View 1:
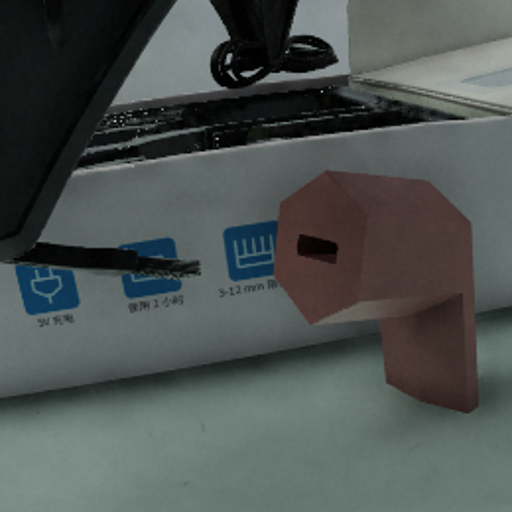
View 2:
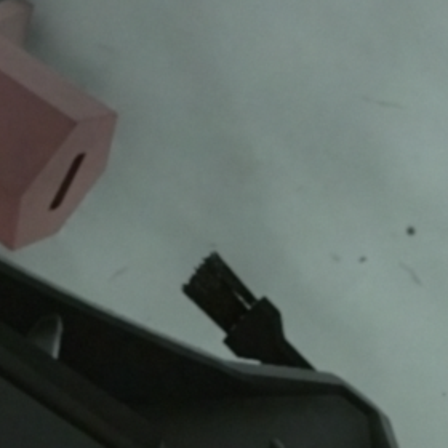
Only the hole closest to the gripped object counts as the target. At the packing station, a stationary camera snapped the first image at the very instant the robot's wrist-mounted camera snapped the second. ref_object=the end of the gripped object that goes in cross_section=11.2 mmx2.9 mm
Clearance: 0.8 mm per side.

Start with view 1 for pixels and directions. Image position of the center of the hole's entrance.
(316, 248)
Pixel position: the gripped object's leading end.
(193, 270)
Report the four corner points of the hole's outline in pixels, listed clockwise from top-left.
(298, 233), (338, 242), (336, 265), (296, 254)
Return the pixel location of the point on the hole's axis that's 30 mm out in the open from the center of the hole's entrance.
(188, 249)
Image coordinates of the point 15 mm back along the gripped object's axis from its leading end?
(114, 262)
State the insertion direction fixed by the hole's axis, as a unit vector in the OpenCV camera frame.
[0.63, 0.00, 0.77]
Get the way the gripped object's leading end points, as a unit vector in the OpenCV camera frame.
[0.75, 0.11, 0.65]
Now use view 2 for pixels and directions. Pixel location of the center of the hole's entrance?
(67, 182)
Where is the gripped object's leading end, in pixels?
(194, 268)
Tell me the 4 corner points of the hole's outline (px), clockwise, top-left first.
(76, 154), (87, 151), (58, 208), (46, 212)
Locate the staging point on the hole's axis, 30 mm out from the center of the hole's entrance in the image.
(199, 274)
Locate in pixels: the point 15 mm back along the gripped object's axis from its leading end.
(251, 327)
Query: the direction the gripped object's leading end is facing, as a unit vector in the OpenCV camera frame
[-0.69, -0.70, 0.21]
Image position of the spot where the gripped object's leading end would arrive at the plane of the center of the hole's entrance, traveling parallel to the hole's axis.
(74, 185)
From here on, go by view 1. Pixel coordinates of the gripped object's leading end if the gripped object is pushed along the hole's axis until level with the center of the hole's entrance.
(310, 267)
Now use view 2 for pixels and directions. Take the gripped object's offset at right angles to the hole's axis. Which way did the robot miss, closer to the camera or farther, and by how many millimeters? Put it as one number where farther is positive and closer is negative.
+4.4 mm
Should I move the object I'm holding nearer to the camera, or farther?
I should move it nearer.
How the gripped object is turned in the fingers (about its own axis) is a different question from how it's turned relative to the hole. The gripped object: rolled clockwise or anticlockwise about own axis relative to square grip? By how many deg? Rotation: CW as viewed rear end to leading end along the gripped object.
15 deg anticlockwise
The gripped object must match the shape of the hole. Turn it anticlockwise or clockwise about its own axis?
clockwise
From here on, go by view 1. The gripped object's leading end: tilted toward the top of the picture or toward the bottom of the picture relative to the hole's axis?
down
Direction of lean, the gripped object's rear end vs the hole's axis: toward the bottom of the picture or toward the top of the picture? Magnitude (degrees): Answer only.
6 deg up
